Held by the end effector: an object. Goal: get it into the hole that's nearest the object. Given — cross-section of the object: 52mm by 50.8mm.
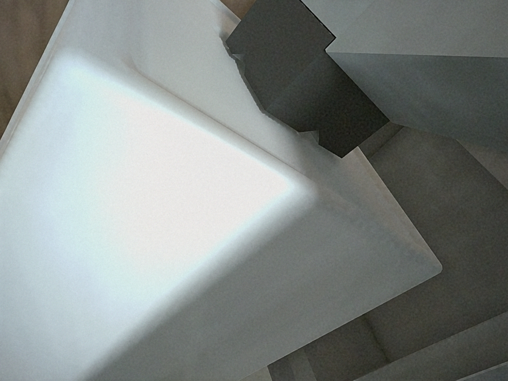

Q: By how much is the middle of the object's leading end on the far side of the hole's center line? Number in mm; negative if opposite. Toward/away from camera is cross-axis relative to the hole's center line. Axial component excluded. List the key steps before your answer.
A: Leading end at (278, 230), hole at (348, 227)
Gap along the axis ≈ 11.4 mm
Pushed straight in, it lands at (309, 232)
Its miss has a component of 38.6 px away from the camera
Scale that way ≈ 3.34 px/mm
Offset = 38.6 / 3.34 = 11.6 mm
Answer: 11.6
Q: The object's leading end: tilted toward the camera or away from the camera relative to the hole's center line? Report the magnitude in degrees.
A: 2 deg away
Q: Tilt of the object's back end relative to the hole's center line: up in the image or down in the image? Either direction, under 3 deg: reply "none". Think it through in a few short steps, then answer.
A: Leading end at (278, 230)
50 mm back along its center line: (43, 136)
If it were straight, that would be at (19, 216)
The difference has a component of 80.9 px up in the image
At about 7.19 px/mm, that's 80.9 / 7.19 = 11.3 mm
Its back end leans asin(11.3 / 50) = 13° that way, so its leading end points down in the image
Answer: Up
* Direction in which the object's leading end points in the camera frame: [0.70, 0.34, 0.62]
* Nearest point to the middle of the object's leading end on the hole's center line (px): (317, 224)
